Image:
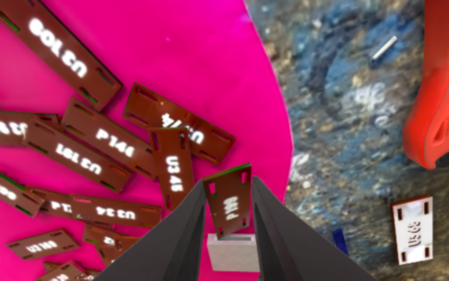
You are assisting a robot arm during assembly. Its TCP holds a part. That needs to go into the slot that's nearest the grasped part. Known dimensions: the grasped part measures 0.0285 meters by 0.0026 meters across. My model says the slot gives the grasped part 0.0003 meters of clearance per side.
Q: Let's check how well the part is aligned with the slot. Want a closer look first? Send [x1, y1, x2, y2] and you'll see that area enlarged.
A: [150, 110, 300, 260]
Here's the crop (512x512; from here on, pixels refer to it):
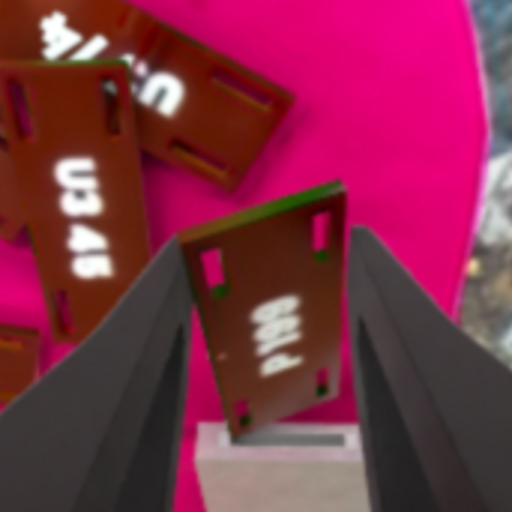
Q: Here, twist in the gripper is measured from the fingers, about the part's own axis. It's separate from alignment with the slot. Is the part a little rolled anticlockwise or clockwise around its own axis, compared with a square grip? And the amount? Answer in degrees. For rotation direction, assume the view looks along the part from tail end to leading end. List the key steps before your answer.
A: Across its leading end, its midline runs from (228, 433) to (336, 391)
Square in the fingers, that would run from (226, 413) to (341, 411)
So it's rolled about 20° anticlockwise
Final answer: anticlockwise, 20 deg
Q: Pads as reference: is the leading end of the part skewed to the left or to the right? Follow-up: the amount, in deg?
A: right, 3 deg
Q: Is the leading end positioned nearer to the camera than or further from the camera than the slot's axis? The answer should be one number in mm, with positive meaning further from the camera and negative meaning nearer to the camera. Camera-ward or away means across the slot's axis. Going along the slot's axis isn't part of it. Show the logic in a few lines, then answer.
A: Leading end at (283, 412), slot at (287, 439)
Gap along the axis ≈ 9.4 mm
Pushed straight in, it lands at (285, 431)
Its miss has a component of 8.4 px further from the camera
Scale that way ≈ 3.97 px/mm
Offset = 8.4 / 3.97 = 2.1 mm
Final answer: 2.1
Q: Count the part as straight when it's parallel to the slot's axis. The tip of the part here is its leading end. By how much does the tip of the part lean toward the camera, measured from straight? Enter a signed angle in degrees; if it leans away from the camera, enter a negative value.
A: -7°
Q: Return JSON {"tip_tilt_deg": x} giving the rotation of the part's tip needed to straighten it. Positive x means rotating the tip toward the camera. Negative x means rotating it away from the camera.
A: {"tip_tilt_deg": 7}
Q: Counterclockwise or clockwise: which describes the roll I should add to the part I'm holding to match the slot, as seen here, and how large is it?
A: Clockwise, 21°.
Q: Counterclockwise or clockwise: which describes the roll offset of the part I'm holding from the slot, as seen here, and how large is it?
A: Counterclockwise, 21°.
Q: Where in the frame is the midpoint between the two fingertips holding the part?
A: (269, 257)
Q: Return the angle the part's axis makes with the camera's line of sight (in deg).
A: 22 deg
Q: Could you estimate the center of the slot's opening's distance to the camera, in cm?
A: 18.2 cm
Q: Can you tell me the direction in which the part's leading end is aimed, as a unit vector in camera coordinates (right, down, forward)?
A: [0.07, 0.73, 0.68]
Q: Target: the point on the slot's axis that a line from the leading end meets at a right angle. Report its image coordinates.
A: (286, 420)
